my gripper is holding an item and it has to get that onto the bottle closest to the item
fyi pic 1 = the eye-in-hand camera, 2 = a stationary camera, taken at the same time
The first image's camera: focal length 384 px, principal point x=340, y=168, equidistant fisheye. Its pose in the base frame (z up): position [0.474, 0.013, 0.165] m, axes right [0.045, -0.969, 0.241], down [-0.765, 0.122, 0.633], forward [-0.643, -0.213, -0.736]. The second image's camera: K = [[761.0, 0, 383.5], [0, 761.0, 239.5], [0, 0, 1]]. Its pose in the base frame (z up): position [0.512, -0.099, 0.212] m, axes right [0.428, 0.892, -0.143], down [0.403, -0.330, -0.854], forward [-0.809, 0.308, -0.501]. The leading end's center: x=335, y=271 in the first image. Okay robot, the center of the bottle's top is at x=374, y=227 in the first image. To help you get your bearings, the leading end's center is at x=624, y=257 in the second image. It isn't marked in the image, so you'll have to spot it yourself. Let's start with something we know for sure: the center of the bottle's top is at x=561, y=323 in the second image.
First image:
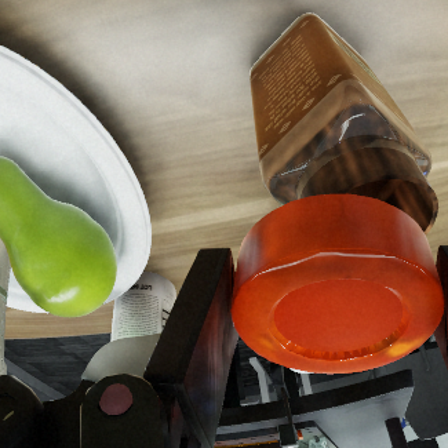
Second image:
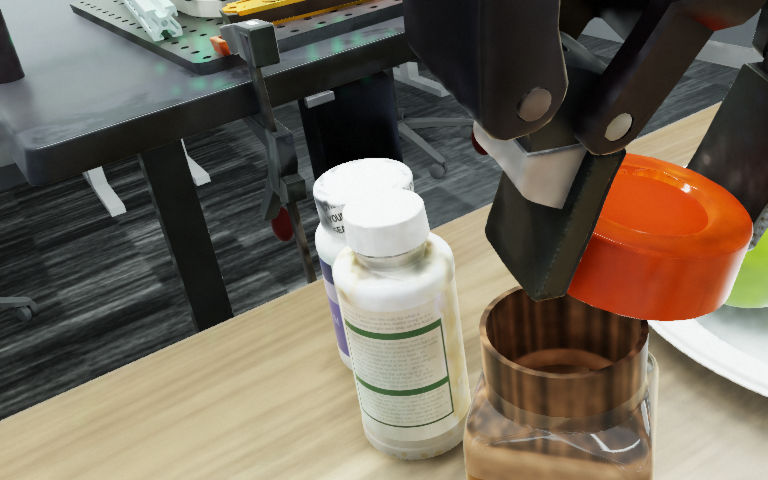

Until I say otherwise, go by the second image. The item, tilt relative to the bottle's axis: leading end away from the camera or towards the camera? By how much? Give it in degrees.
0°
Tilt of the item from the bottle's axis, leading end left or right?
left
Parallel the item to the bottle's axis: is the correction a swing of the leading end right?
yes
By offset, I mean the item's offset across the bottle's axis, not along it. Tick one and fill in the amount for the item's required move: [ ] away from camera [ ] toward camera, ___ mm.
Toward camera, 6 mm
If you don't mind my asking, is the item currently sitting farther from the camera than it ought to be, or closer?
farther
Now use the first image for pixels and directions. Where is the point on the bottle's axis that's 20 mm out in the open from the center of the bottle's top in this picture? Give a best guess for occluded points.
x=400, y=289
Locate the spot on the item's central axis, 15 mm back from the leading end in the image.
x=339, y=325
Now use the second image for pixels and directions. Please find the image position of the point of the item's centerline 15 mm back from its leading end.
x=643, y=198
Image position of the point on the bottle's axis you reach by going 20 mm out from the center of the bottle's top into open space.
x=558, y=249
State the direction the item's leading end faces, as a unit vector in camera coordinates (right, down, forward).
[-0.09, 0.83, 0.55]
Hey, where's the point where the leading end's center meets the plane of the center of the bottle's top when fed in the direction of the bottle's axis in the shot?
x=623, y=309
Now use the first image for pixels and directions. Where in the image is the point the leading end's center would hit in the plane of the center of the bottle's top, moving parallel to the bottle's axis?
x=322, y=226
